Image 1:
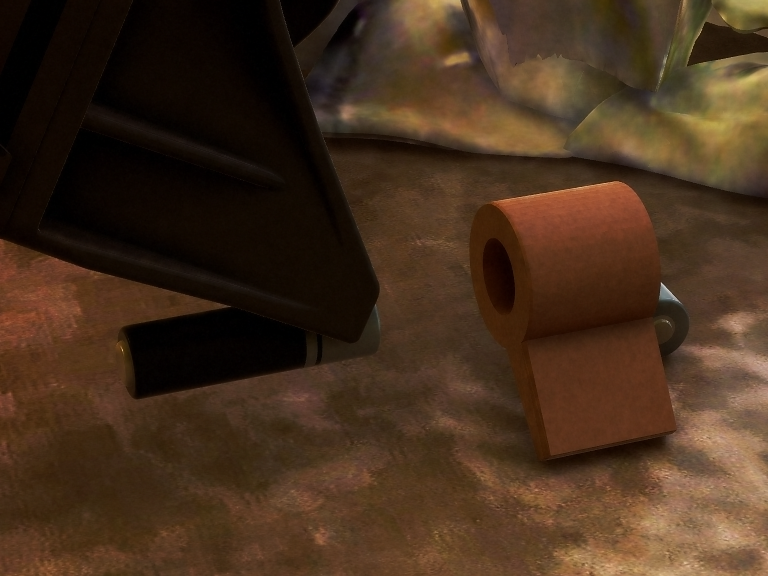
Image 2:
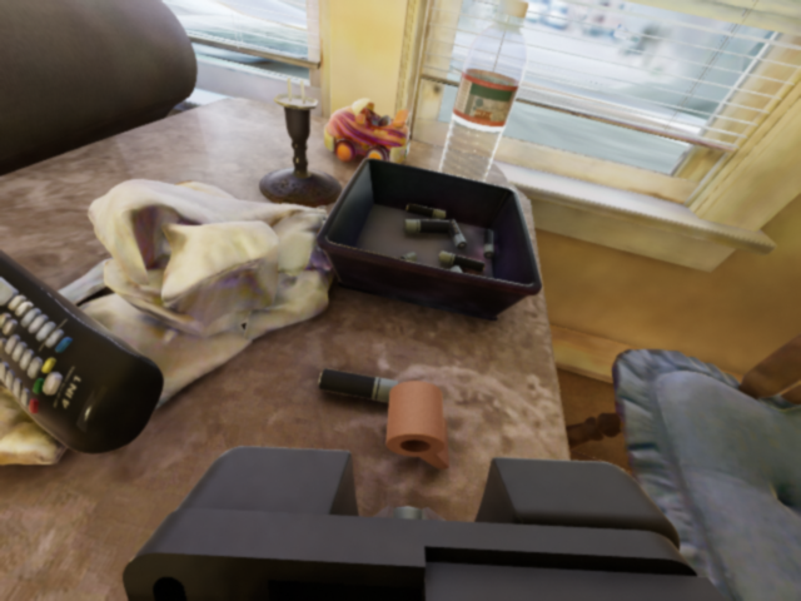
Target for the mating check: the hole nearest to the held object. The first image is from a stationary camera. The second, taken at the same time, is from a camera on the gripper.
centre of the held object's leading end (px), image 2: (408, 507)
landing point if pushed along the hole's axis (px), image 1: (493, 296)
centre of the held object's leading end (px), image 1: (374, 317)
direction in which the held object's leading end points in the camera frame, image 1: [0.93, -0.17, 0.31]
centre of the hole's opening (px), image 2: (415, 446)
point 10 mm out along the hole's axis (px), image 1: (451, 285)
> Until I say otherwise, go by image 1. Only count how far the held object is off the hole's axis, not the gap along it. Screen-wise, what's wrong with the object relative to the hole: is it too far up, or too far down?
It's too far down on the screen.
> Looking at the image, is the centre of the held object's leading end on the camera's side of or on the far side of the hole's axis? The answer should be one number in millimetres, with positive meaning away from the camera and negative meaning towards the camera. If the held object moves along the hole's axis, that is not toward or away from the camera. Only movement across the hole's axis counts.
4
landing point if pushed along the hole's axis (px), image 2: (409, 449)
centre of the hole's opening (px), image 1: (498, 276)
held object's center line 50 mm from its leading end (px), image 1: (124, 364)
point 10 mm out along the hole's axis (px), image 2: (415, 467)
